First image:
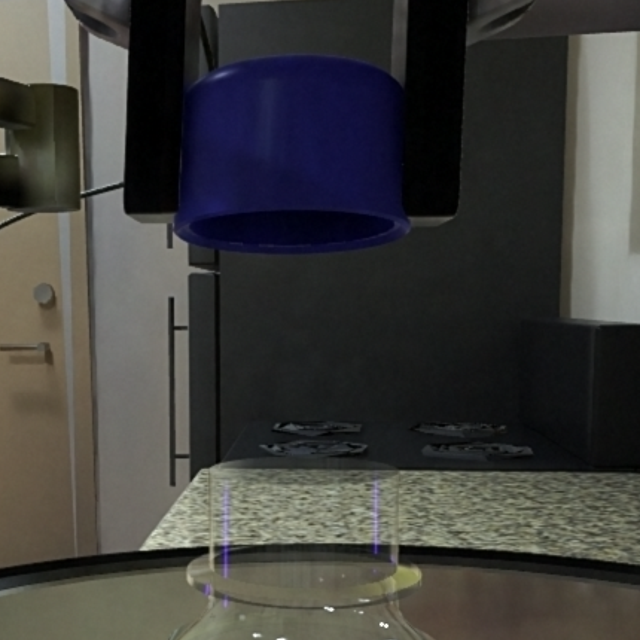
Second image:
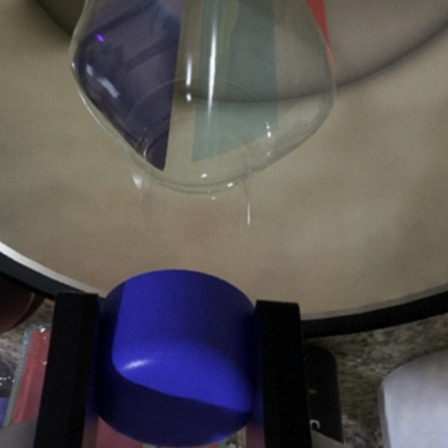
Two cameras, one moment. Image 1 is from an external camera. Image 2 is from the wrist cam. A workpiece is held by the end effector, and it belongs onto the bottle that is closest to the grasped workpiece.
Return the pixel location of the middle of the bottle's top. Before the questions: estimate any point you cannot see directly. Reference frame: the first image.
(302, 469)
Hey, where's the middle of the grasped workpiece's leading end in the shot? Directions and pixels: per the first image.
(290, 234)
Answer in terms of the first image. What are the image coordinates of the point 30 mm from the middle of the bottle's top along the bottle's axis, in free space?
(303, 244)
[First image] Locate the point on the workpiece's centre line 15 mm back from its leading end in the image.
(291, 122)
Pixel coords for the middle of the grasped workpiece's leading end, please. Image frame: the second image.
(178, 325)
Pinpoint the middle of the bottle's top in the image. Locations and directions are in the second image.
(194, 213)
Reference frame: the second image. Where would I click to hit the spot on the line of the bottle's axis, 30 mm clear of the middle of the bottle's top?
(187, 324)
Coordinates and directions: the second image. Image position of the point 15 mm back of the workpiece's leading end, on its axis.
(174, 388)
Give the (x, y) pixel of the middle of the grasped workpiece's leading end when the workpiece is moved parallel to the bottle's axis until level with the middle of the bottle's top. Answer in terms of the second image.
(187, 207)
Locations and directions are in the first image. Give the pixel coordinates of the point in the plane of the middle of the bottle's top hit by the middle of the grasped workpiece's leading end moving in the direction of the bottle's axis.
(289, 467)
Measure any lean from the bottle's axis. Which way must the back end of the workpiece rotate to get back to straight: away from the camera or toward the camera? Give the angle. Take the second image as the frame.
Away from the camera, 8°
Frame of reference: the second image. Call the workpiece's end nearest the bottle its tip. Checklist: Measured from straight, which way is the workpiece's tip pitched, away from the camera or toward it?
The tip is pitched 8° away from the camera.
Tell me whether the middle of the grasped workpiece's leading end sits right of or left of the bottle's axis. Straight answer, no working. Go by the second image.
Left
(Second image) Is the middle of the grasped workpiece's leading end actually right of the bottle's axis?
No
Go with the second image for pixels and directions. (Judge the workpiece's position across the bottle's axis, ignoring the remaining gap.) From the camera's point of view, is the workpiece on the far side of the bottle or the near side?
The near side
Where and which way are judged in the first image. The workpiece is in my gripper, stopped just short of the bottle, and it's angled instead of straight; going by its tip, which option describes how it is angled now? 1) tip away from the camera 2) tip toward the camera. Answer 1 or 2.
2
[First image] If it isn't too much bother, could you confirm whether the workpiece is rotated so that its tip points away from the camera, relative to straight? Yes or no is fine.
No
